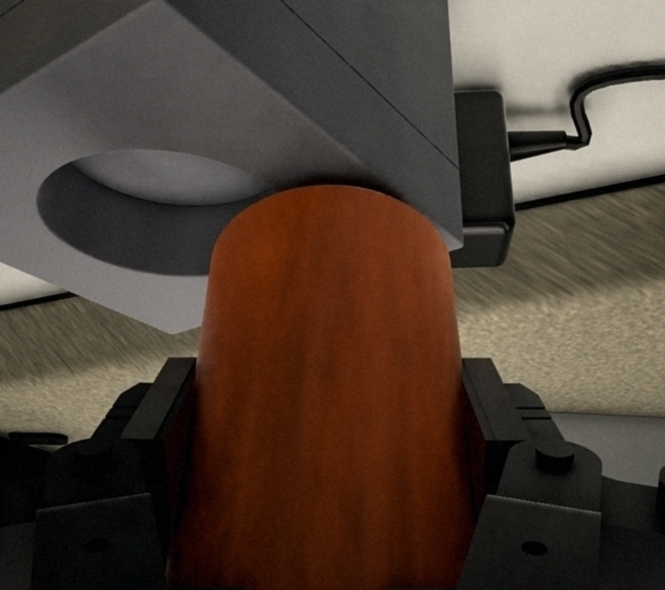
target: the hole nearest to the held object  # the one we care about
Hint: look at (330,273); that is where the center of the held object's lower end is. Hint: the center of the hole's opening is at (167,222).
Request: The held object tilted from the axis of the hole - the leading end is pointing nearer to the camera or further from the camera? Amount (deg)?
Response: 16.6° further
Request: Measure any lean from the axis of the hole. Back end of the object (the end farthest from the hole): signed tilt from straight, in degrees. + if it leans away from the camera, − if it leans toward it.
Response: -16.6°
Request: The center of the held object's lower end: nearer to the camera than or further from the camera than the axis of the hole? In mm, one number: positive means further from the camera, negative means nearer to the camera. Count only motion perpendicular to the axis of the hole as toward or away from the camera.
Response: -3.9
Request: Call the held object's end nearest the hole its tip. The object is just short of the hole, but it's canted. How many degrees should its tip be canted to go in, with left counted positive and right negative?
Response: +2.1°
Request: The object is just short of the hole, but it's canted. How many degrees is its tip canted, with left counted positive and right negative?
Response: -2.1°
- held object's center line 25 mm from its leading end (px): (329,372)
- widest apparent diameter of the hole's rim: 257 px
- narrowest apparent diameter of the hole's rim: 123 px
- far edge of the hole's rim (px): (174,276)
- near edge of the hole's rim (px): (158,150)
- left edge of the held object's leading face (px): (211,262)
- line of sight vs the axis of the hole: 61.1°
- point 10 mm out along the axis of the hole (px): (163,265)
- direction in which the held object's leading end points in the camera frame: [0.02, -0.75, 0.66]
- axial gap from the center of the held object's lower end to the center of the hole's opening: 11.4 mm
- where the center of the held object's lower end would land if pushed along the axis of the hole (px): (331,223)
